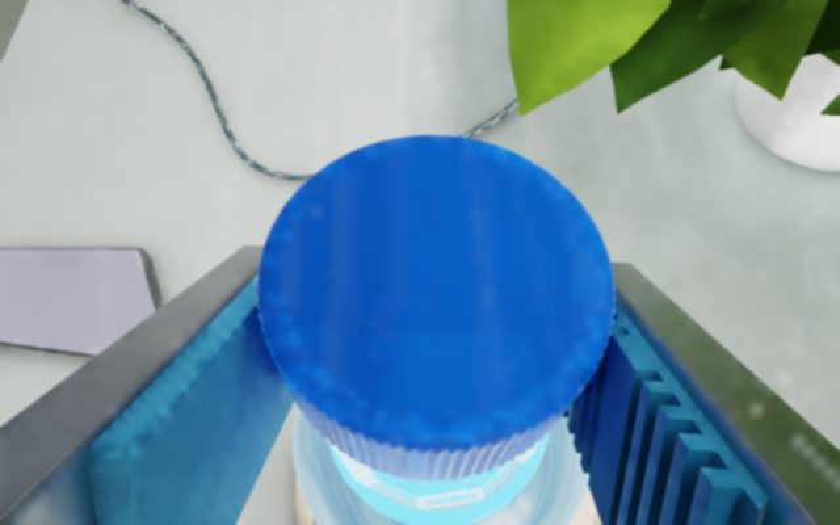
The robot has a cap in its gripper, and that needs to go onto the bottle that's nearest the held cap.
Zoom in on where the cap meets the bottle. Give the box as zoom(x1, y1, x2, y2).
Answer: zoom(170, 55, 640, 525)
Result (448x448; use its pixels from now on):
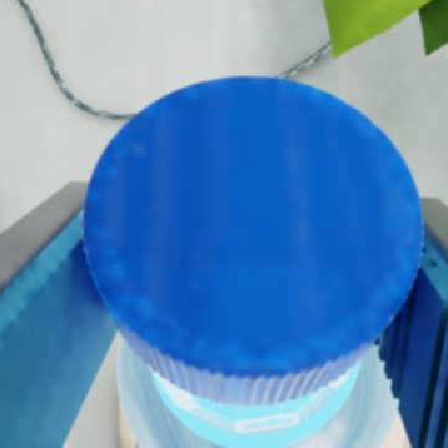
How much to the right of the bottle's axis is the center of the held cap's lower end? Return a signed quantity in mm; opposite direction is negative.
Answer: 0.9
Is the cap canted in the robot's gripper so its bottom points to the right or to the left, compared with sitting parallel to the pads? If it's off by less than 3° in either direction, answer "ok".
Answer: ok
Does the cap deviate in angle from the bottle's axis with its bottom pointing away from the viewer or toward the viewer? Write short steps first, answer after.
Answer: If it were straight, the cap would be seen about 18° from end-on
It's seen about 23° from end-on
Its tail end leans 23 - 18 = 5° away from the viewer, so its bottom points toward the viewer
Answer: toward
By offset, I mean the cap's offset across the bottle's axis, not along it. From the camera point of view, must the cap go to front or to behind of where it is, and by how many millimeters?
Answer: To front, 4.9 mm
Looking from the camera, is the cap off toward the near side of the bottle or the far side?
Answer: Far side
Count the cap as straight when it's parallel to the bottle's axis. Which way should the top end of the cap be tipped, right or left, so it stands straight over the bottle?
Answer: It should be tipped left.
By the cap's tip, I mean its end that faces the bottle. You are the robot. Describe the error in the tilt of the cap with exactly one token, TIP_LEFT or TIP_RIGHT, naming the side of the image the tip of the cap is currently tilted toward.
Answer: TIP_LEFT
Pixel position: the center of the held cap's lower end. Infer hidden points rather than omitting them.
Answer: (247, 265)
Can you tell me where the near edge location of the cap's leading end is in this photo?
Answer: (272, 406)
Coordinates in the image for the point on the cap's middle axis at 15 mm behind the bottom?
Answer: (252, 218)
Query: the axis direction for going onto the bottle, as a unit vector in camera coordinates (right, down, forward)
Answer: [0.06, 0.42, 0.90]
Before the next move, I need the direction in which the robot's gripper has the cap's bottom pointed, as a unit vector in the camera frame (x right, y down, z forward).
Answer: [-0.02, 0.51, 0.86]
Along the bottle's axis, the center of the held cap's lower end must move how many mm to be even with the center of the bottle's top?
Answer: Hard to tell from nearly end-on: roughly 0 to 8 mm. A side view would help.
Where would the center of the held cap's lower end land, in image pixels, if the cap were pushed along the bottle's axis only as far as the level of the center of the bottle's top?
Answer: (249, 275)
